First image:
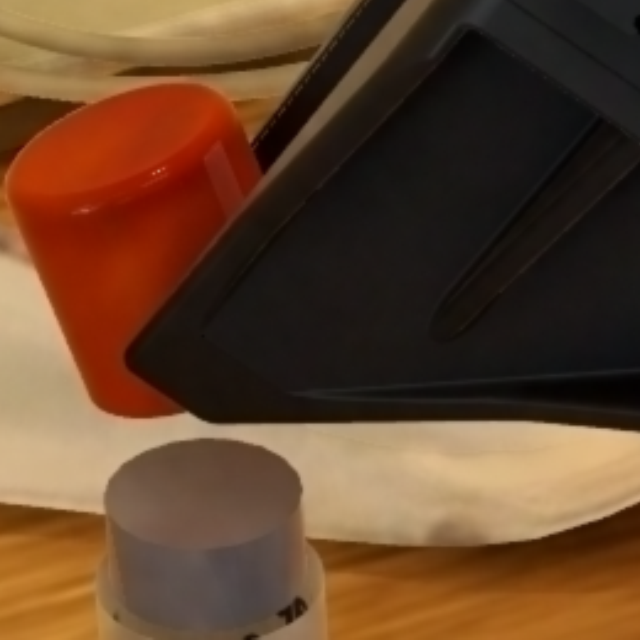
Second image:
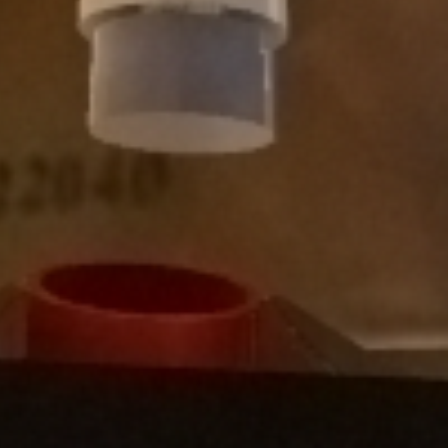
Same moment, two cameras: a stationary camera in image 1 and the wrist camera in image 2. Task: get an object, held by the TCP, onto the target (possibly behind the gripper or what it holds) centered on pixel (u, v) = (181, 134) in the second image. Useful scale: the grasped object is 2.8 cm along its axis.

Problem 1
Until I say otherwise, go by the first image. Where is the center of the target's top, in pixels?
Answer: (202, 492)
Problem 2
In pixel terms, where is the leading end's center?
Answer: (204, 352)
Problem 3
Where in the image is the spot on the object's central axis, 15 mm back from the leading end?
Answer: (156, 235)
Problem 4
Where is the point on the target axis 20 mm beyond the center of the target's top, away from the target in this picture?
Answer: (194, 339)
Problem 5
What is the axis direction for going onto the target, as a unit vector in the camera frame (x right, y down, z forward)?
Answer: [0.07, 0.87, 0.49]
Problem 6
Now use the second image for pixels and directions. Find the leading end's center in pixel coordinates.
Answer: (144, 287)
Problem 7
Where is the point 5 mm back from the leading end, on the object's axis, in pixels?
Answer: (141, 337)
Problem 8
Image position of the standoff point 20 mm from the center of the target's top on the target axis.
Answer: (176, 330)
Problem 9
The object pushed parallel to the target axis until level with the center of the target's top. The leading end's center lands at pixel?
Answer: (150, 132)
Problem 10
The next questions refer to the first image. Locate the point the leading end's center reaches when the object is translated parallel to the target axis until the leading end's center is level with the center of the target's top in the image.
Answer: (211, 474)
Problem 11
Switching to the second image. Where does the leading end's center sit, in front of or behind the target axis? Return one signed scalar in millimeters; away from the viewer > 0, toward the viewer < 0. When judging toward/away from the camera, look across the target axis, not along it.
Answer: 0.0
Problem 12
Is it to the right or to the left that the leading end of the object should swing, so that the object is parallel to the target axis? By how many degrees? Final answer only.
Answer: 1° left
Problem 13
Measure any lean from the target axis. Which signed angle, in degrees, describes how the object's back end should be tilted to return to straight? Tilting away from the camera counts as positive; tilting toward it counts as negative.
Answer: -18°
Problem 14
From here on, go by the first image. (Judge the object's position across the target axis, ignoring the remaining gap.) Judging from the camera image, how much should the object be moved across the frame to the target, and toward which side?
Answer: 1.0 mm toward the left
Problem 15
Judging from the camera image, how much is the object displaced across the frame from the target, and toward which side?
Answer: 1.0 mm toward the right
